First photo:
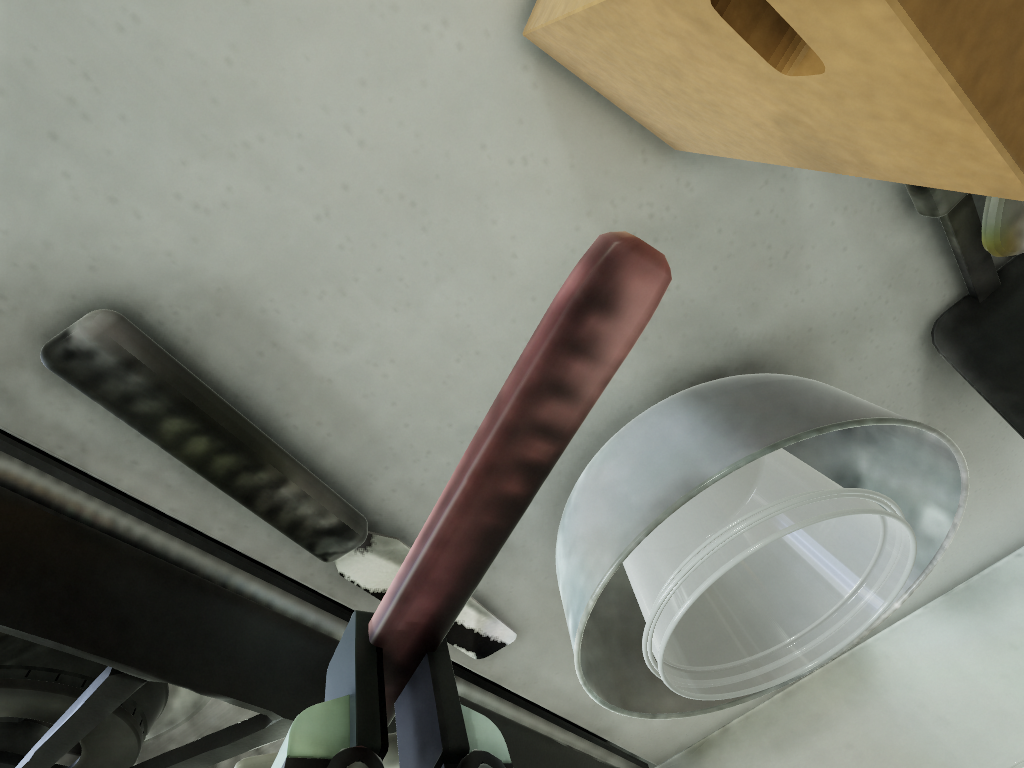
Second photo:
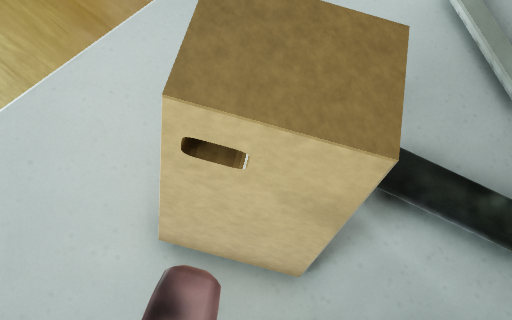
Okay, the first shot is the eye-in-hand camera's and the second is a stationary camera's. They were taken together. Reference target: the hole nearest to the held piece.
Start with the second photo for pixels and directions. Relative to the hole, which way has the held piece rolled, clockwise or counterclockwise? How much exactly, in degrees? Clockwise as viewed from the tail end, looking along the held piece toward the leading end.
1 deg counterclockwise
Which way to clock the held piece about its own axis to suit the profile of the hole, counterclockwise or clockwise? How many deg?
1 deg clockwise
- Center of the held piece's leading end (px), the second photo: [194, 270]
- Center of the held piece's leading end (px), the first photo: [643, 241]
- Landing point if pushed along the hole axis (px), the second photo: [224, 164]
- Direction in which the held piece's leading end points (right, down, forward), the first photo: [0.47, -0.82, -0.33]
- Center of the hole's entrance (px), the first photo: [768, 35]
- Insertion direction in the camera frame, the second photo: [0.21, -0.83, 0.51]
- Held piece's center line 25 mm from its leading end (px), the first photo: [576, 352]
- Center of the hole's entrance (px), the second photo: [215, 153]
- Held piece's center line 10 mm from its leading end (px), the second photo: [184, 306]
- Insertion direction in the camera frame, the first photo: [0.47, -0.82, -0.34]
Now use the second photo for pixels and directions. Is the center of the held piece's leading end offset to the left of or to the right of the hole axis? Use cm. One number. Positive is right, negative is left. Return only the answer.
0.4
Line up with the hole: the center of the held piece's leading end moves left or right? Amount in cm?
0.4 cm left
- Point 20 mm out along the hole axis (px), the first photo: [690, 162]
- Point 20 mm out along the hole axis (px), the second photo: [197, 213]
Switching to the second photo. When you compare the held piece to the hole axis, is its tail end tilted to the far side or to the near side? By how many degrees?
0 deg
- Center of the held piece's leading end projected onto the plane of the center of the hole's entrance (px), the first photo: [759, 53]
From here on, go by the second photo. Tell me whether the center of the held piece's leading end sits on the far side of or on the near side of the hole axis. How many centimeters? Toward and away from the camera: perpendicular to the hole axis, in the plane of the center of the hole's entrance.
0.5 cm to the far side
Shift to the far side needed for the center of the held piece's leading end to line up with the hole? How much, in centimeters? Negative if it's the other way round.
-0.5
